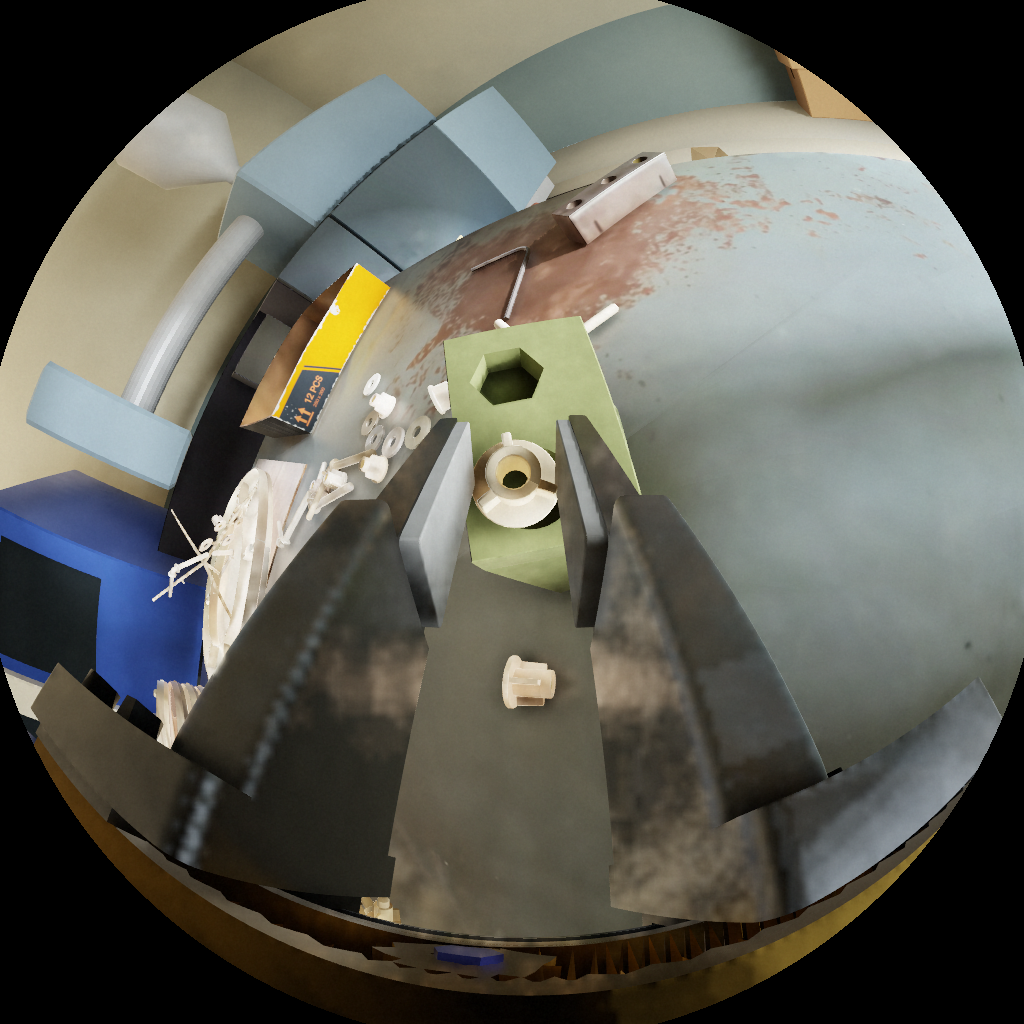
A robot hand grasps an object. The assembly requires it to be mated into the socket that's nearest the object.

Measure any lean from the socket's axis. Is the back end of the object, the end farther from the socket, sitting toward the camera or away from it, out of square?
Toward the camera
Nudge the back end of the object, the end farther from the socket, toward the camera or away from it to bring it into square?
Away from it
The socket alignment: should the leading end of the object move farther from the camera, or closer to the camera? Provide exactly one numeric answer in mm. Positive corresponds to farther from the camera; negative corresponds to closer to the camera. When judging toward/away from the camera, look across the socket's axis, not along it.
0.2
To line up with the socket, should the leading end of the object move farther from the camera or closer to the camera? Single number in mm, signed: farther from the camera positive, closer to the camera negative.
0.2
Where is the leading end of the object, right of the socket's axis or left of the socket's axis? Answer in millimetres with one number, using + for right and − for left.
-3.8
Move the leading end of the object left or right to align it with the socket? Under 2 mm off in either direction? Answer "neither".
right
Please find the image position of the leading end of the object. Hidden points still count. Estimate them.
(515, 484)
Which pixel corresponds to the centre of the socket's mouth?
(530, 486)
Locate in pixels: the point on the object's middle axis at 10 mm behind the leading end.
(514, 478)
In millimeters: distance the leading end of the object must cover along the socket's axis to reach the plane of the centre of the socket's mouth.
4.8 mm
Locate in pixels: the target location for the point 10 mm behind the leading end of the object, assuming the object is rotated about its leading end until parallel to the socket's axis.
(512, 470)
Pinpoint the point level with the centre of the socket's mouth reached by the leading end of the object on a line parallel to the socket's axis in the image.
(517, 489)
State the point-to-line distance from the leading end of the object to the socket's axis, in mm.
3.8
